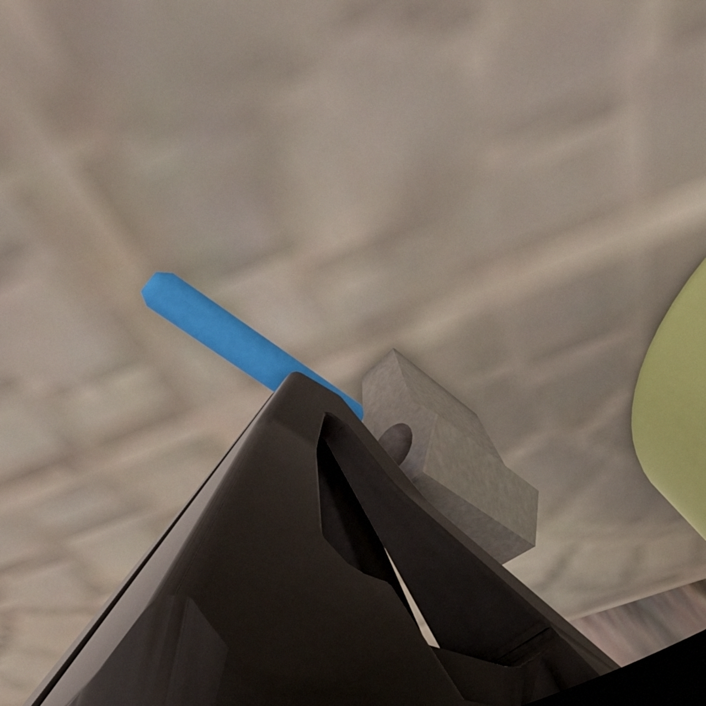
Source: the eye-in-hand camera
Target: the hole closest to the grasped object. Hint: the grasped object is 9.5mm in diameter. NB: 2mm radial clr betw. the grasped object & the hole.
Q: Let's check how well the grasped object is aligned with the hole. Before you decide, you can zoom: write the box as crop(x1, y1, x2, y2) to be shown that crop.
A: crop(230, 320, 470, 560)
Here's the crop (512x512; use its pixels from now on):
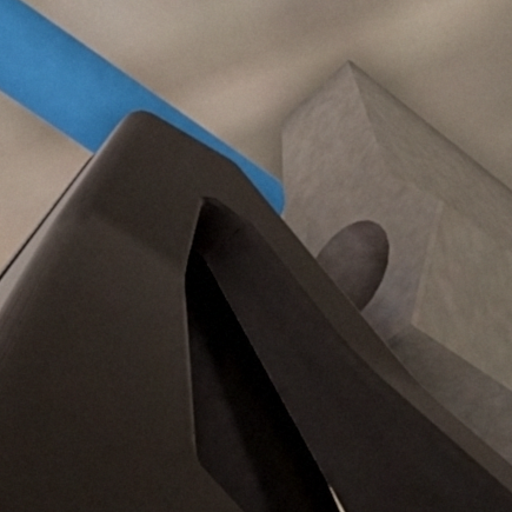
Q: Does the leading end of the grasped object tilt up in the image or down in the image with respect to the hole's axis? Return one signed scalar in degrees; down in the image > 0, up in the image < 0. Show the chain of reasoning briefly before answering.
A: Leading end at (261, 217)
30 mm back along its center line: (54, 75)
If it were straight, that would be at (52, 78)
The difference has a component of 3.5 px up in the image
At about 9.55 px/mm, that's 3.5 / 9.55 = 0.4 mm
Its back end leans asin(0.4 / 30) = 1° that way, so its leading end points down in the image
So: 1
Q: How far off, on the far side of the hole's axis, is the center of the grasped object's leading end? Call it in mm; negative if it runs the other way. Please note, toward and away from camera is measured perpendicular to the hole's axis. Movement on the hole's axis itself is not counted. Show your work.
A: Leading end at (261, 217), hole at (344, 273)
Gap along the axis ≈ 8.4 mm
Pushed straight in, it lands at (311, 251)
Its miss has a component of 39.7 px farther from the camera
Scale that way ≈ 4.73 px/mm
Offset = 39.7 / 4.73 = 8.4 mm
So: 8.4
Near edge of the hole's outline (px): (375, 293)
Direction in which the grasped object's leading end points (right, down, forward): [0.73, 0.56, 0.39]
